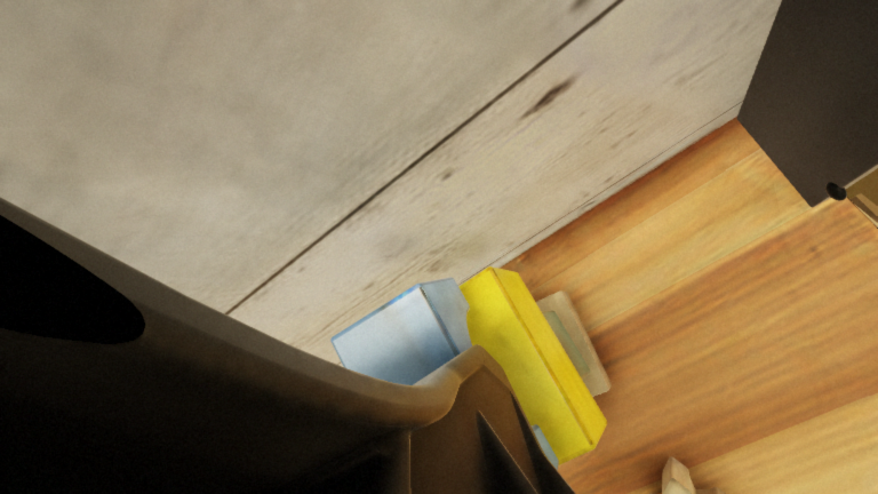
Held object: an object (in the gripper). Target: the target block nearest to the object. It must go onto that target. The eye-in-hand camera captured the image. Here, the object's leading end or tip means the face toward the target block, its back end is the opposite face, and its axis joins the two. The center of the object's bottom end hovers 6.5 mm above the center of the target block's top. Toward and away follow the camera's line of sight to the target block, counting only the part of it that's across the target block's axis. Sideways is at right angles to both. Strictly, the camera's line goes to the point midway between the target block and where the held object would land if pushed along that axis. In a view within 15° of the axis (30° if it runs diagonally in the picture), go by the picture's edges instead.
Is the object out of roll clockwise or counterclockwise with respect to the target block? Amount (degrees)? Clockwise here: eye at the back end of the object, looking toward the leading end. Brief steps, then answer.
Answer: Across its leading end, its midline runs from [414, 299] to [515, 481]
Matched to the target block, that would run from [412, 300] to [517, 480]
So it's rolled about 2° clockwise
=> clockwise, 2°
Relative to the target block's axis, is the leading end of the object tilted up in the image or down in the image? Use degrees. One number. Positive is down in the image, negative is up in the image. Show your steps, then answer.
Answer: Leading end at [462, 386]
10 mm back along its center line: [453, 397]
If it were straight, that would be at [448, 392]
The difference has a component of 6.3 px down in the image
At about 3.76 px/mm, that's 6.3 / 3.76 = 1.7 mm
Its back end leans asin(1.7 / 10) = 10° that way, so its leading end points up in the image
=> -10
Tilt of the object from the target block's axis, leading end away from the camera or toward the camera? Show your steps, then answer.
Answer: Leading end at [462, 386]
10 mm back along its center line: [453, 397]
If it were straight, that would be at [448, 392]
The difference has a component of 2.5 px toward the camera
At about 3.18 px/mm, that's 2.5 / 3.18 = 0.8 mm
Its back end leans asin(0.8 / 10) = 5° that way, so its leading end points away from the camera
=> away
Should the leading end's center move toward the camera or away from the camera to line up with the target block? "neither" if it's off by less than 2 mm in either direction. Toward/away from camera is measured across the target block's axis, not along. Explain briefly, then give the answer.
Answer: Leading end at [462, 386], target block at [499, 372]
Gap along the axis ≈ 6.5 mm
Pushed straight on, it lands at [471, 383]
Its miss has a component of 30.2 px away from the camera
Scale that way ≈ 2.98 px/mm
Offset = 30.2 / 2.98 = 10.1 mm
=> toward
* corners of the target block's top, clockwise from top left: [420, 310], [490, 263], [598, 449], [508, 490]
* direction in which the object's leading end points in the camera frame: [0.32, 0.01, 0.95]
